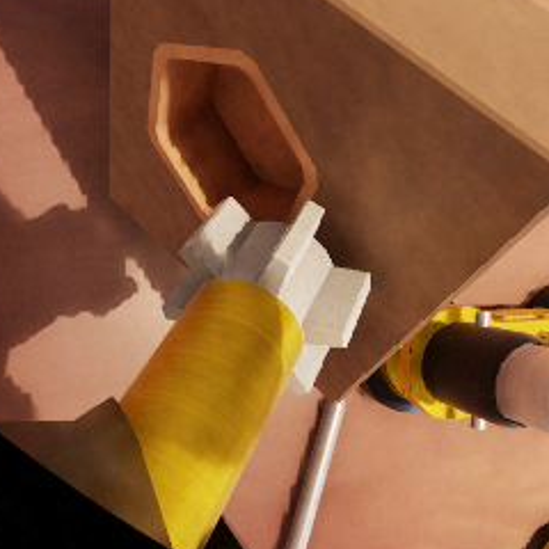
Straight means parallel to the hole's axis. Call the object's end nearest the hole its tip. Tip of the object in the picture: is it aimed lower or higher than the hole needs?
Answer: higher
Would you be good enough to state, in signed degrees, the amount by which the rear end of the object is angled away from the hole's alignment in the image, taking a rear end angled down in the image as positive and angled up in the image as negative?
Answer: +9.9°
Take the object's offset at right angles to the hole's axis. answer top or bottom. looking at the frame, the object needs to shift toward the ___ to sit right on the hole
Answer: top
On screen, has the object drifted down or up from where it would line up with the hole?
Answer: Down
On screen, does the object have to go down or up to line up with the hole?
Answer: Up
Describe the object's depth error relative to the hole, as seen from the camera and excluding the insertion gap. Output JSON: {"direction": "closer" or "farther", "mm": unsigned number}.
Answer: {"direction": "closer", "mm": 4.0}
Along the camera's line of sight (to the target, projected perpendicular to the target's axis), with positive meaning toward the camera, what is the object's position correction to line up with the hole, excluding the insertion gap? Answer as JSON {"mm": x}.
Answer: {"mm": -4.0}
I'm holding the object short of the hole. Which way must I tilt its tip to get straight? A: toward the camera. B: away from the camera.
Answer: A
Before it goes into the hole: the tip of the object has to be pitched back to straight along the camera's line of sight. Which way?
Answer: Toward the lens
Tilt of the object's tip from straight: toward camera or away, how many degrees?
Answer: Away, 16.7°
